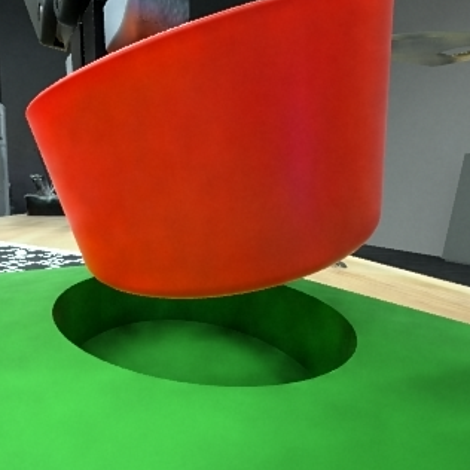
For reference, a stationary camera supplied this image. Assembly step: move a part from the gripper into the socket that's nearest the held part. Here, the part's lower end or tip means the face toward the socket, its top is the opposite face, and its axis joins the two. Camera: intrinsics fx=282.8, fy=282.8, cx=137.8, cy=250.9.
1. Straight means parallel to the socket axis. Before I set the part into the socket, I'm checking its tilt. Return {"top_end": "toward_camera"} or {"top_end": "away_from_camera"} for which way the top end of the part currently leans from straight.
{"top_end": "toward_camera"}
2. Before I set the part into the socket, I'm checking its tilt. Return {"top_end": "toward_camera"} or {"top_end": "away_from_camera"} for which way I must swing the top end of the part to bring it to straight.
{"top_end": "away_from_camera"}
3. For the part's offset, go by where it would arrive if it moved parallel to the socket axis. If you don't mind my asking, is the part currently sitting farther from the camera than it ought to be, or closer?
farther
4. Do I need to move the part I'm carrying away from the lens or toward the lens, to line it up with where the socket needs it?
I need to move it toward the lens.
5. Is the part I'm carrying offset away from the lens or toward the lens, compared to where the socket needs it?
It's offset away from the lens.
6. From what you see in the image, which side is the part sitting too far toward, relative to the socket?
The right
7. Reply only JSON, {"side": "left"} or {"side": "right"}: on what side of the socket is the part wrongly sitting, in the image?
{"side": "right"}
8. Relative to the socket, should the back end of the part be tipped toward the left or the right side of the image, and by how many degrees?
Toward the right side, 13 degrees
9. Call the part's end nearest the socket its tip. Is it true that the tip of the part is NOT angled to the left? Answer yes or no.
yes
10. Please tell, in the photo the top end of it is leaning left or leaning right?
left
